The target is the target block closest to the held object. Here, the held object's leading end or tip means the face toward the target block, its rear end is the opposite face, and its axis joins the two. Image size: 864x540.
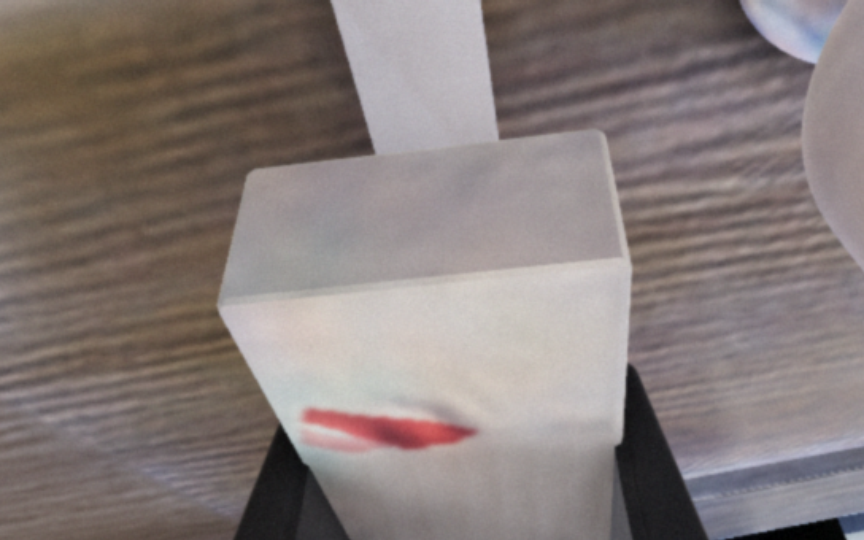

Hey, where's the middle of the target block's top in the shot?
(446, 192)
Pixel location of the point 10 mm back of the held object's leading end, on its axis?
(467, 455)
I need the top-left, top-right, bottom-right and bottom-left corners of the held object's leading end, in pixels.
(234, 159), (605, 125), (601, 500), (392, 513)
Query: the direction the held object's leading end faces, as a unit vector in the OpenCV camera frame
[-0.02, -0.80, 0.60]
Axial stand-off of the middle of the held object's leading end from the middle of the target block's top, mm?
28.0 mm
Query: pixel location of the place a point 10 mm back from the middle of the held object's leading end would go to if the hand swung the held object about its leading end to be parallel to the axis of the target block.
(478, 455)
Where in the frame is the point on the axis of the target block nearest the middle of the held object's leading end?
(470, 365)
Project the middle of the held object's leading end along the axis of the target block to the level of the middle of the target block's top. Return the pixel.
(444, 203)
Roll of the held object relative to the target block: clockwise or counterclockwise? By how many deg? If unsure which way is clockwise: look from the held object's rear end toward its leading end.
0.8° clockwise
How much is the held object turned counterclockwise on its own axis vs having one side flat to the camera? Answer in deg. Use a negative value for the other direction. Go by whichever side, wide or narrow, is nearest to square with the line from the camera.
7.7
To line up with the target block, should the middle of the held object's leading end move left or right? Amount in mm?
0.5 mm right
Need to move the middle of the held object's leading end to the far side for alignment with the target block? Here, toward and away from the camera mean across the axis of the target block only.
No
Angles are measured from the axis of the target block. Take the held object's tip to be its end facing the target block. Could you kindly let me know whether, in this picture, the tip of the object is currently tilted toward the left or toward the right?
The tip is tilted toward the right.
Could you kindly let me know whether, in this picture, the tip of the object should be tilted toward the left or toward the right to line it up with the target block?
The tip should be tilted toward the left.
